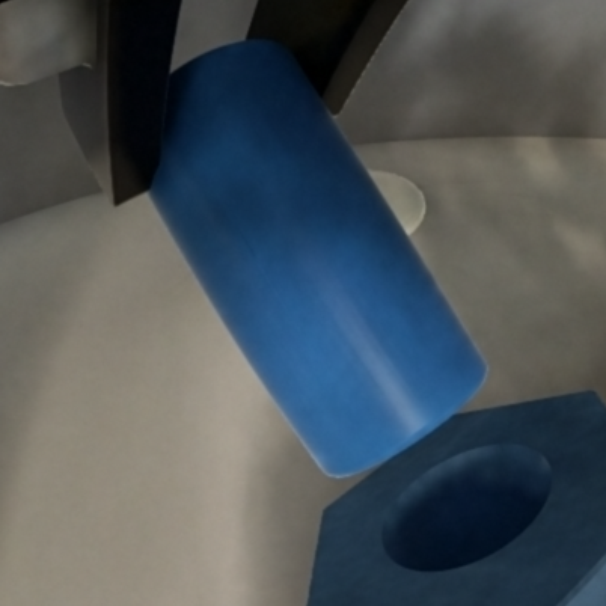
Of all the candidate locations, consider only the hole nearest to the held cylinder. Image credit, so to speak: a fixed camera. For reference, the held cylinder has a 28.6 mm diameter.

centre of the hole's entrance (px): [463, 501]
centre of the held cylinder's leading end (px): [407, 421]
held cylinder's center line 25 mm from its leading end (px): [313, 276]
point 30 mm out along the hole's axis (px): [373, 335]
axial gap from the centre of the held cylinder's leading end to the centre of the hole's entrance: 16 mm
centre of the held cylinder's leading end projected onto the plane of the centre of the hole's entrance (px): [452, 501]
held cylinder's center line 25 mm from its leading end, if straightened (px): [325, 267]
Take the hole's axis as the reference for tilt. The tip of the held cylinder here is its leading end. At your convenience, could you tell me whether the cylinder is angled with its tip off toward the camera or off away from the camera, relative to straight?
Toward
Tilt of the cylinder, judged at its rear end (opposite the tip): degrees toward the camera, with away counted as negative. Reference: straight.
-10.8°
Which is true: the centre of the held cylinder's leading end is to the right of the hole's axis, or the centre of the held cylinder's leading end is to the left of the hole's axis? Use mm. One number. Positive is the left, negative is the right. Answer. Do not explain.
2
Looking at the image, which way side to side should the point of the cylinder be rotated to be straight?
Left
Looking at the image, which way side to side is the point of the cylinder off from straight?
Right
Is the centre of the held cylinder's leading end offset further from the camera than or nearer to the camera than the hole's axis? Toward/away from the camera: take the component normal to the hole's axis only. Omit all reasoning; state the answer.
further
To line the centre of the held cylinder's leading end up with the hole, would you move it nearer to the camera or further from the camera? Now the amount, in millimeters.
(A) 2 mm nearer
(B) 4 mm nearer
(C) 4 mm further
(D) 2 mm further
A
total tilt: 11.9°
